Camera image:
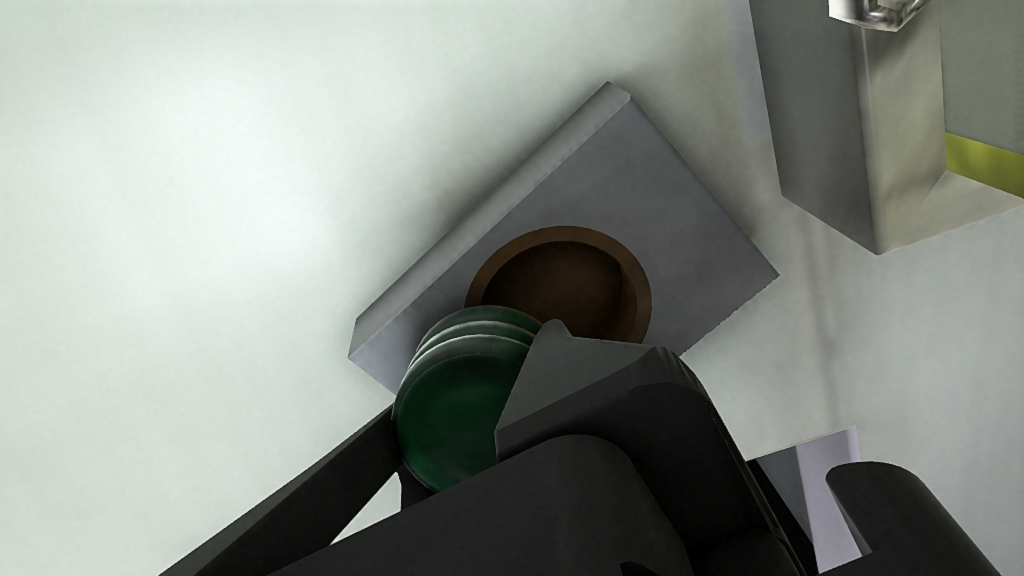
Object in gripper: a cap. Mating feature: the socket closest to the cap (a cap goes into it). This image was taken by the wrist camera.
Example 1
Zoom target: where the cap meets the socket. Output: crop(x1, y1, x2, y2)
crop(170, 56, 690, 576)
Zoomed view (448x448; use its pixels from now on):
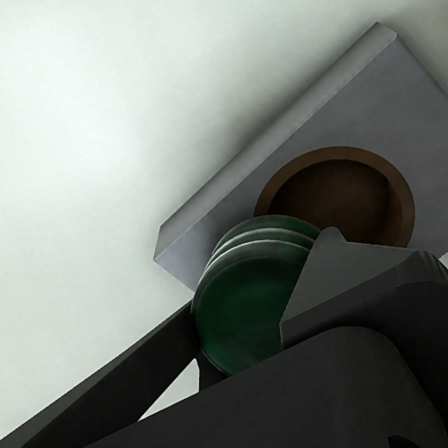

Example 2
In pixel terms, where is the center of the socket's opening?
(334, 223)

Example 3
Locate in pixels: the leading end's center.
(276, 276)

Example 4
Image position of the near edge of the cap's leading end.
(260, 214)

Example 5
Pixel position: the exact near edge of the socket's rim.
(321, 161)

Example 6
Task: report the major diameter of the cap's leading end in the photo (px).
136 px

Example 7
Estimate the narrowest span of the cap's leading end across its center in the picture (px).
121 px

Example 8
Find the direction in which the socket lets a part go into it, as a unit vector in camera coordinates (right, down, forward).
[-0.11, -0.42, 0.90]

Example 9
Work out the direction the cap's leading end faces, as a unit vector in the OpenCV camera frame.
[0.05, -0.34, 0.94]

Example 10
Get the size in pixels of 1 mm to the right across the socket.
3.9

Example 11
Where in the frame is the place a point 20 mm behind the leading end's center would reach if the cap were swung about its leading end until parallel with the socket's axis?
(283, 324)

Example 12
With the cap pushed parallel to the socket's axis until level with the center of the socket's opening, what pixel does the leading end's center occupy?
(274, 262)

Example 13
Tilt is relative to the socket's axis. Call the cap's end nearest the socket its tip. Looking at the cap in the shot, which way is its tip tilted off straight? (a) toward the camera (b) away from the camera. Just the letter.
b

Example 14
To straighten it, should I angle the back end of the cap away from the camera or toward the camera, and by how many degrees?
Away from the camera, 7 degrees

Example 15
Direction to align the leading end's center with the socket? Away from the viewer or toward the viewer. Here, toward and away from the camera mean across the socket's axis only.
Toward

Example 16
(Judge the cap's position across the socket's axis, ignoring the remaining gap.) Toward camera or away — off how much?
7 mm away from the camera.

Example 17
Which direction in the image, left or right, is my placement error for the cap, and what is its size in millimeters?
Left, 18 mm

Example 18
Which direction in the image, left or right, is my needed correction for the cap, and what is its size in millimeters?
Right, 18 mm

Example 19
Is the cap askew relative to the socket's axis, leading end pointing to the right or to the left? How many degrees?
Right, 7°
